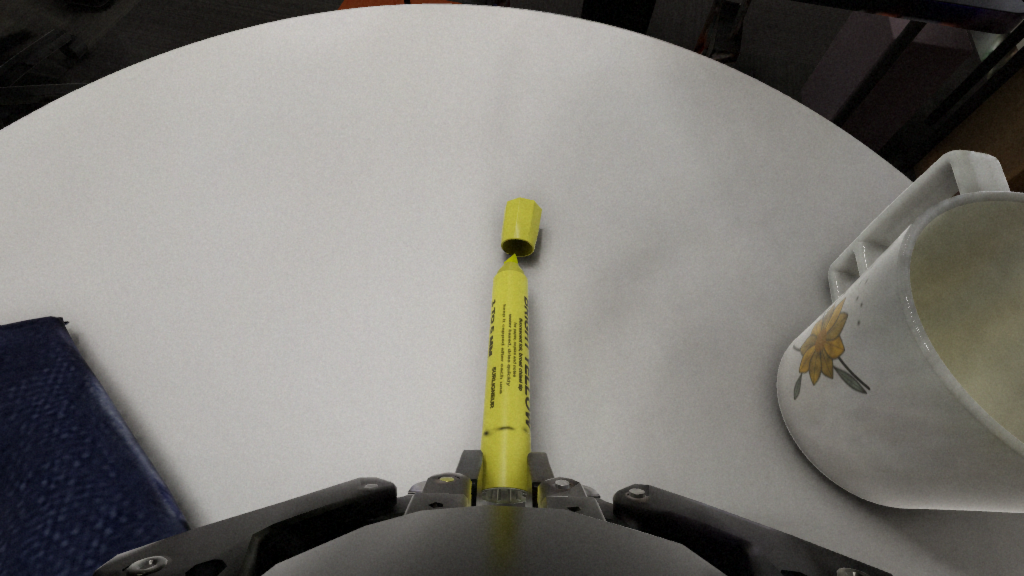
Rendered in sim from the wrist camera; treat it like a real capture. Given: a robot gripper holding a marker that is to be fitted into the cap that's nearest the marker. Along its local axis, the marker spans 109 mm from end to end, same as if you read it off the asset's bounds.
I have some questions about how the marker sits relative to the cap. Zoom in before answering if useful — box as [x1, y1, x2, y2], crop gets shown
[480, 210, 580, 310]
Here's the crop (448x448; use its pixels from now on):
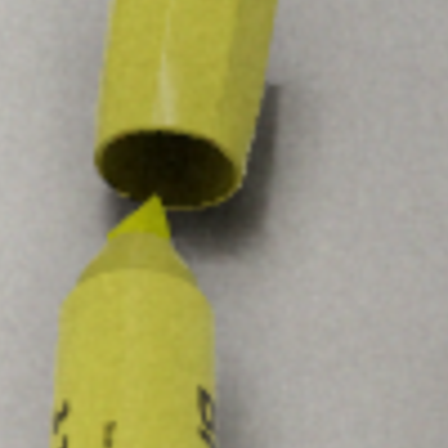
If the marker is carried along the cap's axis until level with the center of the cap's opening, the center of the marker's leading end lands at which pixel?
(149, 168)
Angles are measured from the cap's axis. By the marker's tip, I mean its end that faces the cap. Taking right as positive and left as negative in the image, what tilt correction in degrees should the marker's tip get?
5°
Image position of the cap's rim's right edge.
(236, 180)
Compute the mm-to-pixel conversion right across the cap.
9.4
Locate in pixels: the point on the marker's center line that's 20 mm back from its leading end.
(139, 350)
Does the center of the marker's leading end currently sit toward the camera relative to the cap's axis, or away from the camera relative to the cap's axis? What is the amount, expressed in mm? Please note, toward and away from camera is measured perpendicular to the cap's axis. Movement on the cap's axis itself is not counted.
0.3 mm away
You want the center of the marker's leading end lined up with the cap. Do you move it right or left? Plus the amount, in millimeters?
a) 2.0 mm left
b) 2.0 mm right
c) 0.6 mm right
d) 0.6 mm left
b
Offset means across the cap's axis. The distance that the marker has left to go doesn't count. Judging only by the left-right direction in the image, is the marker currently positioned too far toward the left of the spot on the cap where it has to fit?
Yes
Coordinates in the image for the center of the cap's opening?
(167, 169)
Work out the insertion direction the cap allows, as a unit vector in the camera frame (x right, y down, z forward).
[0.13, -0.87, 0.47]
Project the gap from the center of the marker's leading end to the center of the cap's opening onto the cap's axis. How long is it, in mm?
4.5 mm
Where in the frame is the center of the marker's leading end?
(143, 204)
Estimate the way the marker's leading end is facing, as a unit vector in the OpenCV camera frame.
[0.02, -0.77, 0.64]
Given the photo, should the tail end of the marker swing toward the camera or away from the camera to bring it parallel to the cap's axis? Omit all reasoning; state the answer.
Away
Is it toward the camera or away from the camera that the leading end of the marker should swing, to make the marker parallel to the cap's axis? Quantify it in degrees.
11° toward
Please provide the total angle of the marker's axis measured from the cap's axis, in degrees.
13
